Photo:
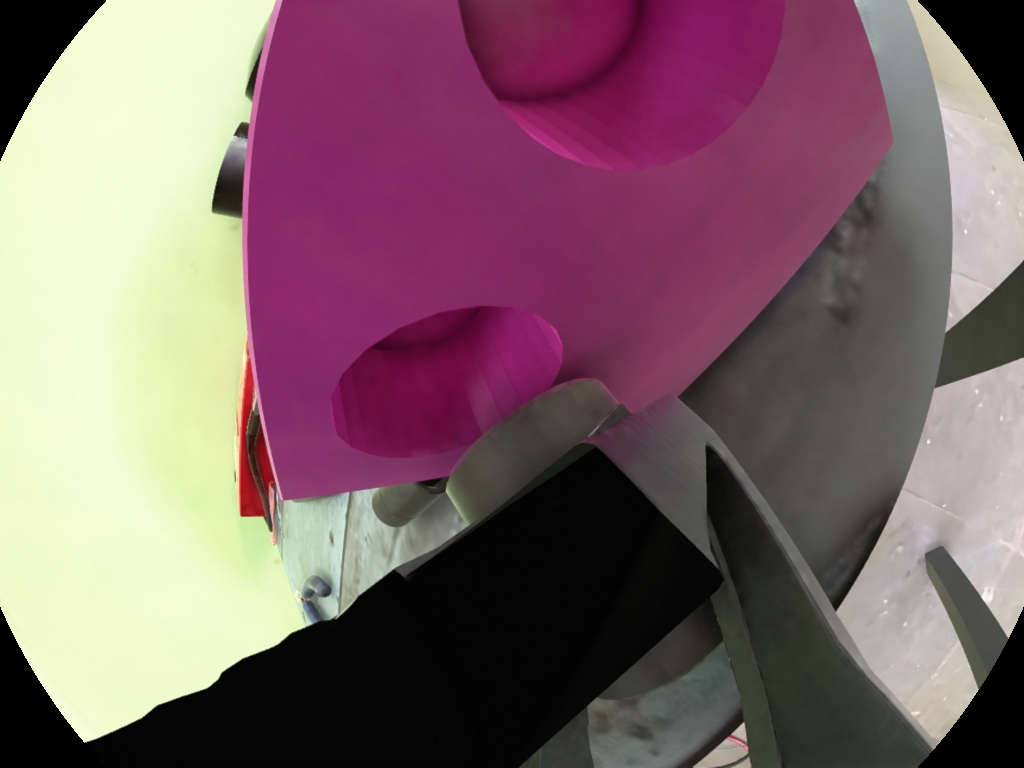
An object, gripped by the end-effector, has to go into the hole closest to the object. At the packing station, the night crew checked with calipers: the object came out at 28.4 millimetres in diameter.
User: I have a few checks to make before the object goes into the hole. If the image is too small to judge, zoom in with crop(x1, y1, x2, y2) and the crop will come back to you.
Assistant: crop(240, 110, 870, 740)
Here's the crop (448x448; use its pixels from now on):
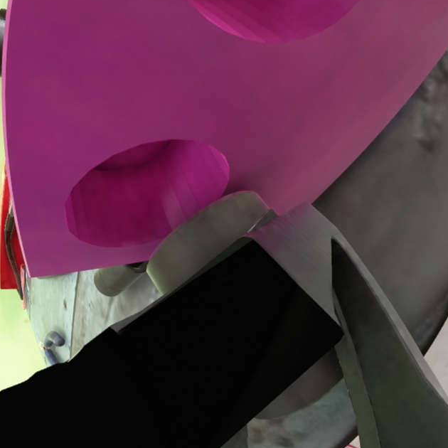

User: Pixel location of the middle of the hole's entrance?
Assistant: (150, 204)

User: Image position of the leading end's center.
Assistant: (201, 232)

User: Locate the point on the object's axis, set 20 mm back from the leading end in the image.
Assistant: (258, 308)

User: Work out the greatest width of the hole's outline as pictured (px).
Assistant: 174

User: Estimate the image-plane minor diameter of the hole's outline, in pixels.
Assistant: 95

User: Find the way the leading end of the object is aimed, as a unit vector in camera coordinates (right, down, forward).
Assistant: [-0.56, -0.74, 0.37]

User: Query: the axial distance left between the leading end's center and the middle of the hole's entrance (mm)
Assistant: 4.0

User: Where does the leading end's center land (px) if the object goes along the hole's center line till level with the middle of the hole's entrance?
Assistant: (194, 217)

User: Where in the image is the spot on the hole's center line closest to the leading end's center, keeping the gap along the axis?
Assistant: (157, 223)

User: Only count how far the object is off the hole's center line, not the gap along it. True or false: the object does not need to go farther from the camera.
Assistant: True

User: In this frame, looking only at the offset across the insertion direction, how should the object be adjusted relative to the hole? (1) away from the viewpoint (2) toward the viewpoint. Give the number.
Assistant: 2

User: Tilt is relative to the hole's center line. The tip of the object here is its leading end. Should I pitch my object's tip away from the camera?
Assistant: Yes.

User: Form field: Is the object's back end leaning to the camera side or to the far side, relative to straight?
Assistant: The back end leans 6° to the far side.

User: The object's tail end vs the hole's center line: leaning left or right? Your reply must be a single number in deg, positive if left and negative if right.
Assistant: -11

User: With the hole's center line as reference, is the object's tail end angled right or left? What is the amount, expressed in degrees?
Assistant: 11° right
